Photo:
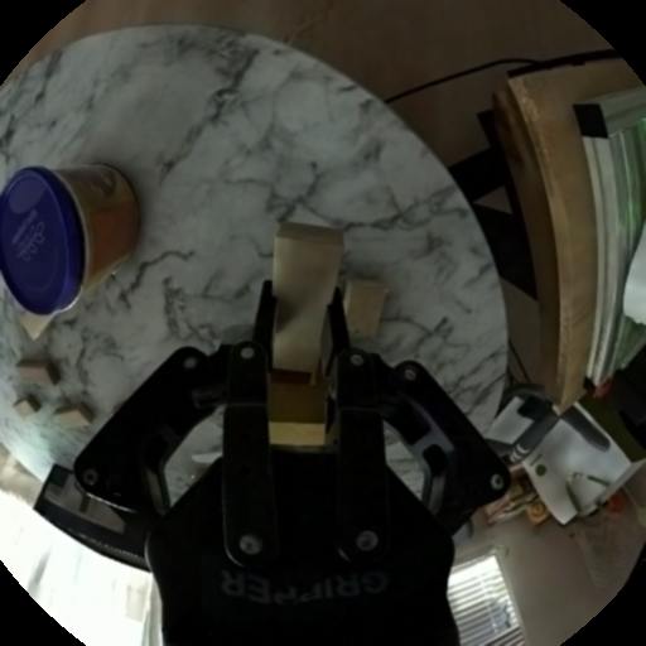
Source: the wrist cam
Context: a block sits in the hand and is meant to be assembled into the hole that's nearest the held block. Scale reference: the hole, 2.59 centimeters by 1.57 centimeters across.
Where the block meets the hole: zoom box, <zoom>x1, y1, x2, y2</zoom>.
<zoom>150, 240, 370, 460</zoom>
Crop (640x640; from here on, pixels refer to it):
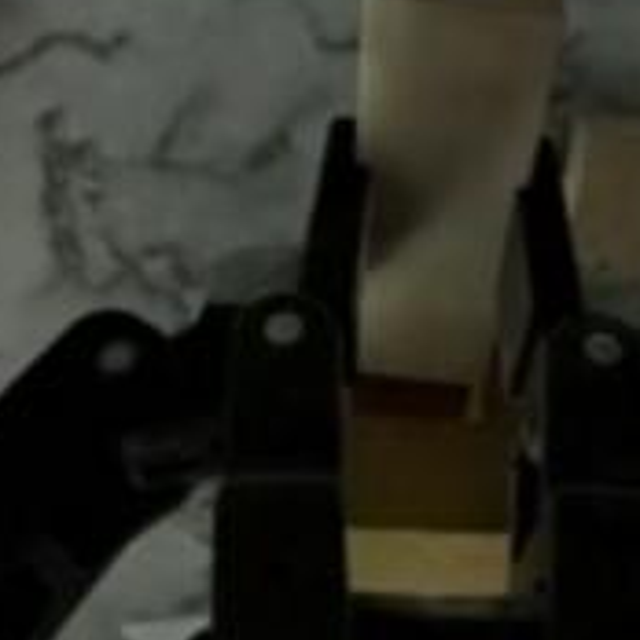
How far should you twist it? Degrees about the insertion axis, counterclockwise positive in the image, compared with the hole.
+5
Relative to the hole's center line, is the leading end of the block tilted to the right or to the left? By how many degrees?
1 degree right
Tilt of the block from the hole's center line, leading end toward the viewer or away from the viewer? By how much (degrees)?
3 degrees toward
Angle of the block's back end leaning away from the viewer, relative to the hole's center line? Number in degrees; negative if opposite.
3
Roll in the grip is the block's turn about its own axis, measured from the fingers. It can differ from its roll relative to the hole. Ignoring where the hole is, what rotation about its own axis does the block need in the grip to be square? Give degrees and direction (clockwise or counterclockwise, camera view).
5° counterclockwise
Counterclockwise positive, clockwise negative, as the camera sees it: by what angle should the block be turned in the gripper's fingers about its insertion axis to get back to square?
5°
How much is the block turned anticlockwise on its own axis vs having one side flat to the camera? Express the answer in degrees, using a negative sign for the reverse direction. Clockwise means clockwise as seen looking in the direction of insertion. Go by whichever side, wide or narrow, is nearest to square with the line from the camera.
-1
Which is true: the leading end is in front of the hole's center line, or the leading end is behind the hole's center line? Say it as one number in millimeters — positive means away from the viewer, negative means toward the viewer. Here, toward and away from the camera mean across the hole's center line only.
3.0
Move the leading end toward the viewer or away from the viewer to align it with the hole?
toward
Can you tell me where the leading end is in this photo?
(420, 350)
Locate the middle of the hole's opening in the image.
(415, 382)
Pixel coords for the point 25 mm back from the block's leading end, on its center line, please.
(432, 256)
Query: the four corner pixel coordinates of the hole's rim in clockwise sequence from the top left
(350, 345), (480, 353), (483, 420), (345, 413)
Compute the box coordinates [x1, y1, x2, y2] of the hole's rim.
[345, 345, 483, 420]
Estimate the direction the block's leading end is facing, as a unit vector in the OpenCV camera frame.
[-0.15, 0.72, 0.68]
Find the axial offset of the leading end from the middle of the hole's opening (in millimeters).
6.7
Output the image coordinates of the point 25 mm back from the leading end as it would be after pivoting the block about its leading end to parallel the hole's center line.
(433, 261)
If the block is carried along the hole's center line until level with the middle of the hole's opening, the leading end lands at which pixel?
(417, 370)
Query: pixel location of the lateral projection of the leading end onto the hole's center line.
(417, 363)
